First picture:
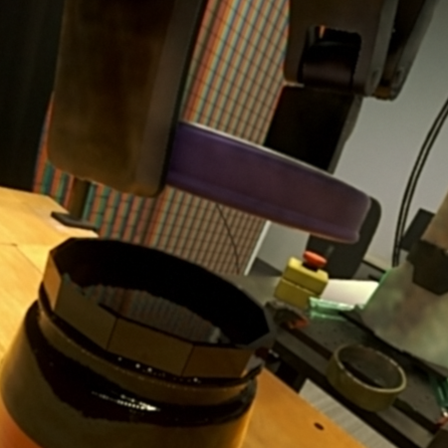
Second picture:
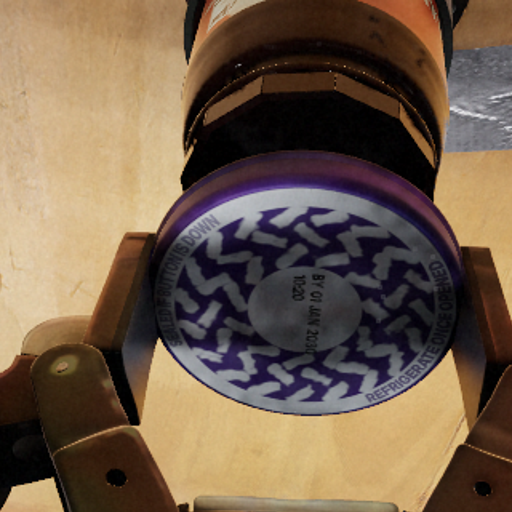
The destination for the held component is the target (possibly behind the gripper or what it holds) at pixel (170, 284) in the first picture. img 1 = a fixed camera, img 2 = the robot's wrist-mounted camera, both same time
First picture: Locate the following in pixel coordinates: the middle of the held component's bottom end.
(216, 192)
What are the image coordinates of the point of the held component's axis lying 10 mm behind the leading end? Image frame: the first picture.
(230, 148)
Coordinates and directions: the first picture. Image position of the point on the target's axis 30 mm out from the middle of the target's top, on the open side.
(213, 169)
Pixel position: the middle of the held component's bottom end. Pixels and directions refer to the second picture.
(306, 284)
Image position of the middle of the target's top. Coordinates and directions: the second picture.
(307, 201)
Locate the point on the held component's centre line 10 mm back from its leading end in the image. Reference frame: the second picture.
(304, 315)
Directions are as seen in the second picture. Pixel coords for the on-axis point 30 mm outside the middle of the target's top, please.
(301, 290)
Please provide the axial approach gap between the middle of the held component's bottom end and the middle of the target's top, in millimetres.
25 mm
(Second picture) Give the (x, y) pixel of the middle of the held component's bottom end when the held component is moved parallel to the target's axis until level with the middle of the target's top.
(311, 209)
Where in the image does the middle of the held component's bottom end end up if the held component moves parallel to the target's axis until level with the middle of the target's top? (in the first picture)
(179, 288)
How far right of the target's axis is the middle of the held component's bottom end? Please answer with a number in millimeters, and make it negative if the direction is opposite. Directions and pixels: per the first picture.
3
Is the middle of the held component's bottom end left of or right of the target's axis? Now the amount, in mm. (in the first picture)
Right, 3 mm
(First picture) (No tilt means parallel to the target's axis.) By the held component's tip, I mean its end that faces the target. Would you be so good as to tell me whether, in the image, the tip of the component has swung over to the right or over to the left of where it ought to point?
It has swung 3.5° over to the right.
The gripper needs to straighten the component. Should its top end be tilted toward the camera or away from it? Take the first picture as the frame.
toward
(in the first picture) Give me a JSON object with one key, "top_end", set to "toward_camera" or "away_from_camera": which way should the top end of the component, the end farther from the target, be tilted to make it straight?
{"top_end": "toward_camera"}
